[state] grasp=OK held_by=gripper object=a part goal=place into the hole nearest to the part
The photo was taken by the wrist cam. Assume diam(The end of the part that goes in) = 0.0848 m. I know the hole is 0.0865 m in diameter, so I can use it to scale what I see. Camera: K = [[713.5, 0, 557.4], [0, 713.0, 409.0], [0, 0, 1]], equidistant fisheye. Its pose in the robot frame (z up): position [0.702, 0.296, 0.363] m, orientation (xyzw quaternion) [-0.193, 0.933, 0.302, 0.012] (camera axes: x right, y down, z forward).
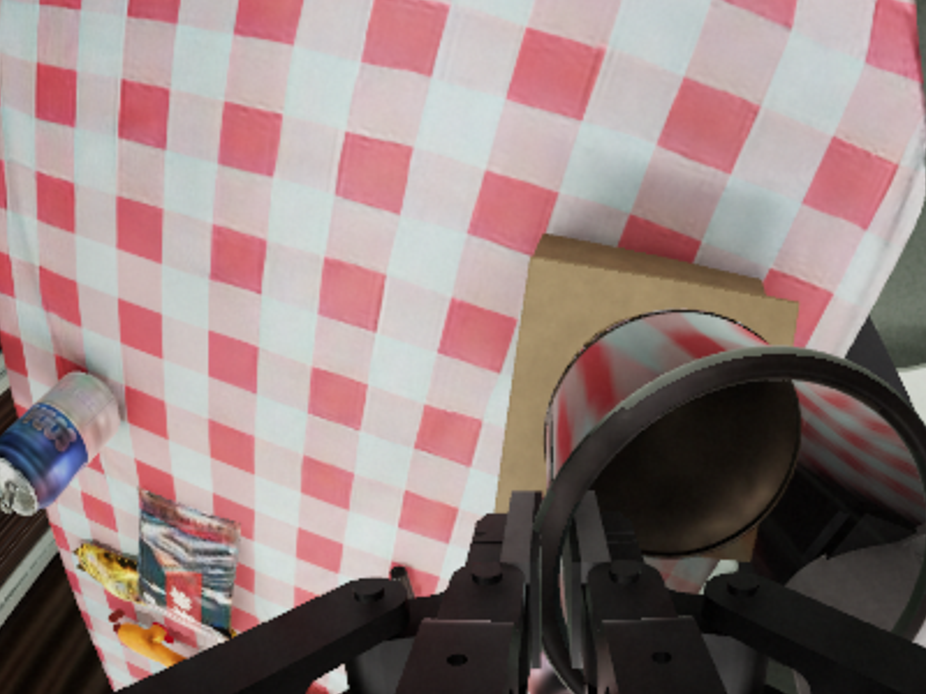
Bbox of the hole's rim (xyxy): [555, 315, 747, 505]
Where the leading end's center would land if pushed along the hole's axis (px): (636, 401)

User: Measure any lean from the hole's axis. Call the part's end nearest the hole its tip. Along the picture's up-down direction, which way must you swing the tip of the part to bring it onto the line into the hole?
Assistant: Downward
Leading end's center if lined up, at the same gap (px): (698, 450)

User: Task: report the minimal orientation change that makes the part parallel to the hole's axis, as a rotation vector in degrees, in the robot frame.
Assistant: [6, 1, 1]
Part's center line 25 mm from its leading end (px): (691, 462)
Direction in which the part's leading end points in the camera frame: [-0.02, -0.26, 0.97]
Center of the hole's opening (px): (653, 411)
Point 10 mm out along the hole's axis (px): (657, 415)

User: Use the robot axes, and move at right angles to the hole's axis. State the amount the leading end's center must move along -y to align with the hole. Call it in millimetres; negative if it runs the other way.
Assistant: -1.2
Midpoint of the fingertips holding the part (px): (553, 545)
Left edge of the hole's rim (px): (554, 412)
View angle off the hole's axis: 13.2°
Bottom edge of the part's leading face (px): (668, 555)

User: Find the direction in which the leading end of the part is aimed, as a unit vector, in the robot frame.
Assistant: [0.03, 0.37, -0.93]

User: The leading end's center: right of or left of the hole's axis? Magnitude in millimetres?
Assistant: 7.9 mm left
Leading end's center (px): (675, 437)

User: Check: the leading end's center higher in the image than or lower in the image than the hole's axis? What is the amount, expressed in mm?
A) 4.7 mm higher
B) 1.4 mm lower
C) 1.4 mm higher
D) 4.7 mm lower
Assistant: A

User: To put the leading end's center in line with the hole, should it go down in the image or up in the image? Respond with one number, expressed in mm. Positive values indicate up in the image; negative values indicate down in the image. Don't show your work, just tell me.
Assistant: -4.7
